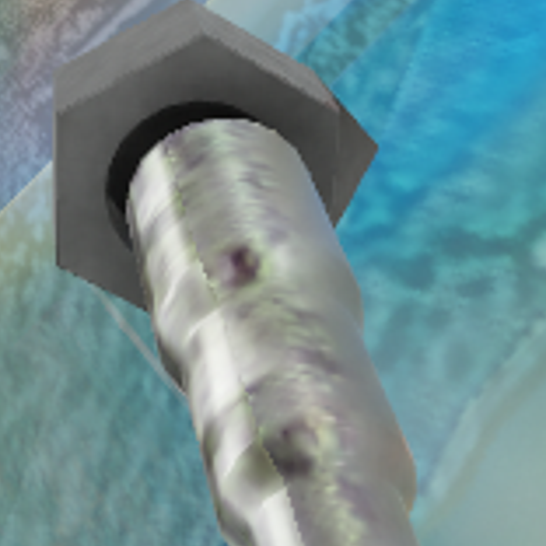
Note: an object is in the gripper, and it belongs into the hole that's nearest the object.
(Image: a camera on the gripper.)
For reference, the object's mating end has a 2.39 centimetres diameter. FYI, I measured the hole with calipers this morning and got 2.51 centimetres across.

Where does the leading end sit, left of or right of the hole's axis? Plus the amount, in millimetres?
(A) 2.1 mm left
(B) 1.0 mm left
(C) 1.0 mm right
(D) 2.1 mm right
D
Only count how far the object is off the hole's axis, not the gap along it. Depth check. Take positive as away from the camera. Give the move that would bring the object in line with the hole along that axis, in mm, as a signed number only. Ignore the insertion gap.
+2.0
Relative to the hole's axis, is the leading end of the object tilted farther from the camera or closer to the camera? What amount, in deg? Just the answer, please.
Closer, 10°
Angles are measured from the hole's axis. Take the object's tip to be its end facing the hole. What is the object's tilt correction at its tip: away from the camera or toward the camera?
The tip needs 10° away from the camera.
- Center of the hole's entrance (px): [198, 189]
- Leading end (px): [217, 198]
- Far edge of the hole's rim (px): [226, 270]
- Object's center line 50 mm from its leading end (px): [302, 455]
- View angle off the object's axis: 33°
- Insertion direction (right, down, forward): [-0.14, -0.29, 0.95]
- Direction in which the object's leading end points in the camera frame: [-0.17, -0.45, 0.88]
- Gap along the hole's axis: 9.9 mm
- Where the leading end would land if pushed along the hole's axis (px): [208, 171]
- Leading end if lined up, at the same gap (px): [207, 217]
